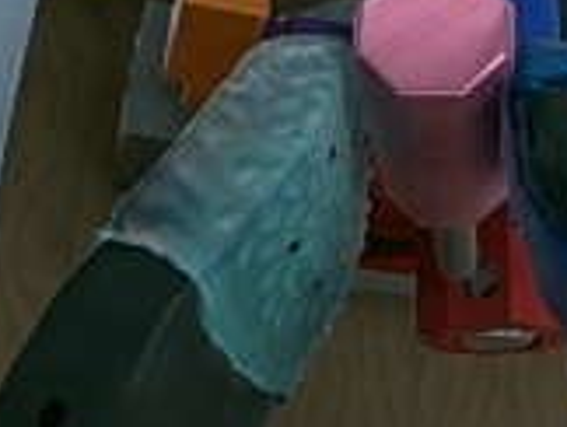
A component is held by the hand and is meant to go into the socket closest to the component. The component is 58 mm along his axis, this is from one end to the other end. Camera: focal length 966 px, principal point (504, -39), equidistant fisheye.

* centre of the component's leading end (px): (457, 266)
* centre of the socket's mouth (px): (478, 278)
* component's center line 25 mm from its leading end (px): (449, 193)
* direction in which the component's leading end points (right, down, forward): [-0.01, 0.59, 0.81]
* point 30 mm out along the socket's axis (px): (417, 211)
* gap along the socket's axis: 12.2 mm
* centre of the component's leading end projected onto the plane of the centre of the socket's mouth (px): (479, 289)
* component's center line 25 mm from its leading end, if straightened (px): (399, 203)
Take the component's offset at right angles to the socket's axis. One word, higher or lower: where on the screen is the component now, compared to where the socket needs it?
lower
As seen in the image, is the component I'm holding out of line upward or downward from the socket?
downward
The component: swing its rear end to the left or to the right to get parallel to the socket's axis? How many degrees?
12.2 deg left
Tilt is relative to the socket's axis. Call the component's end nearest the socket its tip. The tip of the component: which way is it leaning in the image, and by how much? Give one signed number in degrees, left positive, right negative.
12.2°
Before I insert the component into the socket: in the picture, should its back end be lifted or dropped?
Dropped
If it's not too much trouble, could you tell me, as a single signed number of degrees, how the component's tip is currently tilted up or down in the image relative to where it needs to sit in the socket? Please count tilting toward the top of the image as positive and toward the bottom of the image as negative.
-2.4°
